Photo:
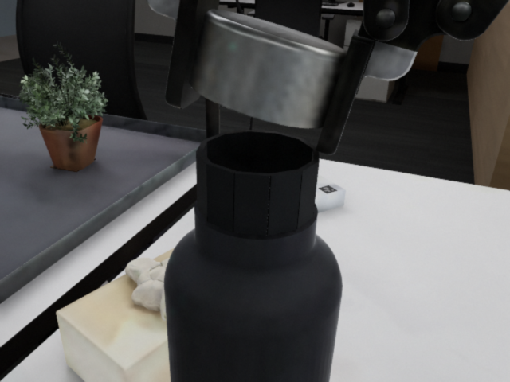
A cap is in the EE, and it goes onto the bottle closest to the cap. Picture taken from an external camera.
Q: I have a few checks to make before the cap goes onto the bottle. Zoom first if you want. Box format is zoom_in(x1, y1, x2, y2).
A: zoom_in(140, 0, 380, 240)
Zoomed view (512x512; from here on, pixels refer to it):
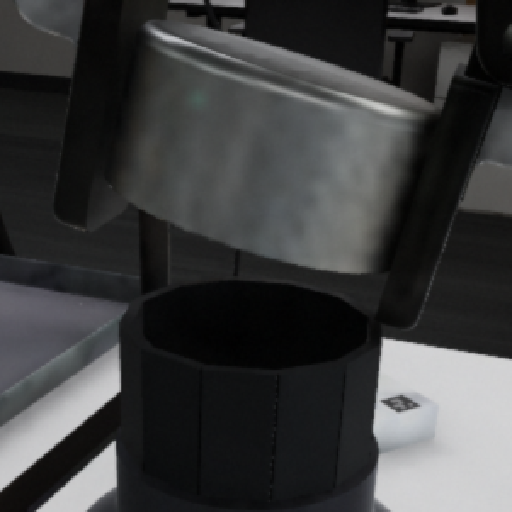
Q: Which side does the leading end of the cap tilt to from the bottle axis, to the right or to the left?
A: left
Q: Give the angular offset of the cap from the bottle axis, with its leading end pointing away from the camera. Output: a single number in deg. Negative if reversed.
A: -2
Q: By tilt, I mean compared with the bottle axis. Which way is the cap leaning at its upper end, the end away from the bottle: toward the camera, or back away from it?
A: Back away from it
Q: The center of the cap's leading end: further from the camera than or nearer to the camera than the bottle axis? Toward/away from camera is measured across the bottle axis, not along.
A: further
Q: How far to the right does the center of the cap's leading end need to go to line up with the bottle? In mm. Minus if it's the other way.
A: 0.1
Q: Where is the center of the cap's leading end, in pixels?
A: (255, 214)
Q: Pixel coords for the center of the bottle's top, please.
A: (252, 319)
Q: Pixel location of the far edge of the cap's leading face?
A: (255, 183)
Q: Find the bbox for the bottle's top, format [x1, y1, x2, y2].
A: [120, 276, 382, 372]
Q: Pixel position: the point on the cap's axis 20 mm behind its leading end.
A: (291, 91)
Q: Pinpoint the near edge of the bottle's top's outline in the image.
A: (250, 373)
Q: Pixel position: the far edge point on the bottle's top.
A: (253, 276)
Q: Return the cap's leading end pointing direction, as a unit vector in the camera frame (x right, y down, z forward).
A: [-0.28, 0.88, 0.40]
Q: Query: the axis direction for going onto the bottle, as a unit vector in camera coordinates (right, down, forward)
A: [-0.03, 0.89, 0.45]
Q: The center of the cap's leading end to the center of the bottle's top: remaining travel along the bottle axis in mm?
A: 16.8 mm
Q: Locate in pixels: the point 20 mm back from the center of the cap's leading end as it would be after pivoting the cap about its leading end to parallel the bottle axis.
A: (259, 86)
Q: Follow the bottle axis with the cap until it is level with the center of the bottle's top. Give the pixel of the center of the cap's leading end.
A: (252, 310)
